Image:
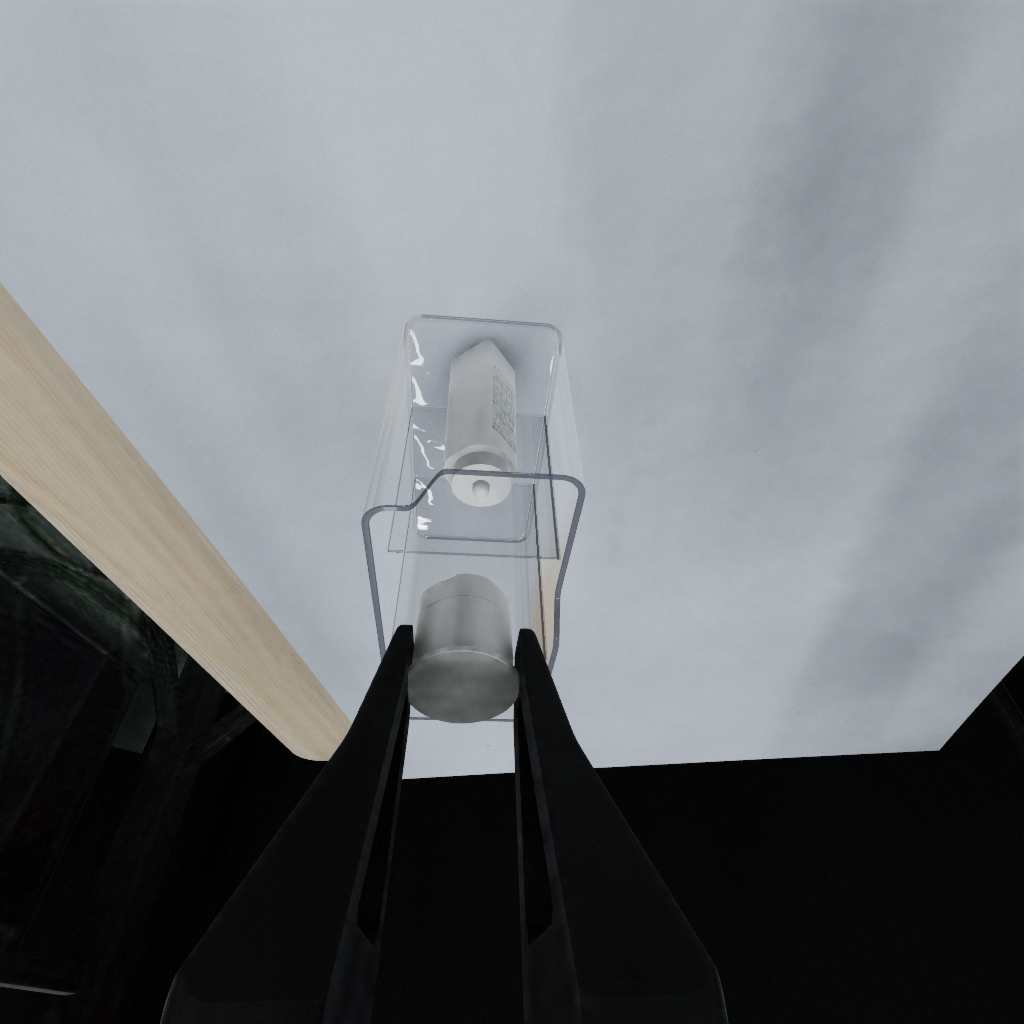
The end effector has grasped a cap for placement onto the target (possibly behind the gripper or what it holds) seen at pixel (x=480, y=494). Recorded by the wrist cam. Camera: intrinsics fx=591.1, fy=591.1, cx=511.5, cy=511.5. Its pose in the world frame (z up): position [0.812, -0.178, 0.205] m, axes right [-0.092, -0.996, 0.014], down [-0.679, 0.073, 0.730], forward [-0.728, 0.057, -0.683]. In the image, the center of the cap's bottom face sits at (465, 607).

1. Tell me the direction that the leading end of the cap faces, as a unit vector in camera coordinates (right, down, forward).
[-0.04, -0.60, 0.80]

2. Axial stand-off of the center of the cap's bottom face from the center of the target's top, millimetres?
42.3 mm

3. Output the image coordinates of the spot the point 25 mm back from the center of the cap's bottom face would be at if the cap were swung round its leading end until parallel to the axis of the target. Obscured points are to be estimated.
(460, 695)

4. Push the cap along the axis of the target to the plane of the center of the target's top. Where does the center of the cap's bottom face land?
(470, 494)

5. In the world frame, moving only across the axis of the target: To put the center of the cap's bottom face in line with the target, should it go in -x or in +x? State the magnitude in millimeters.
-x, 0.6 mm

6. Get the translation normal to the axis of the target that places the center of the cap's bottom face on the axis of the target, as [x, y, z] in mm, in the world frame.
[-0.6, -3.1, 0.0]

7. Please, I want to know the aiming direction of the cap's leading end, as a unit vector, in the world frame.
[-0.17, 0.04, -0.98]

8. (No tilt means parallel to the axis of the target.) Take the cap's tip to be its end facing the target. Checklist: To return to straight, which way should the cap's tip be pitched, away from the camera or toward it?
The tip should be pitched 10.3° toward the camera.

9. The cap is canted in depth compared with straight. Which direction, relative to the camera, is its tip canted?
Away from the camera

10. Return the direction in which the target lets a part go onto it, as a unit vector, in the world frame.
[0.00, 0.00, -1.00]

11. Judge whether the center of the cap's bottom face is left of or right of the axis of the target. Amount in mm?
left, 3.2 mm

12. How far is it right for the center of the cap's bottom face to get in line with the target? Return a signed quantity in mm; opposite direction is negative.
+3.2
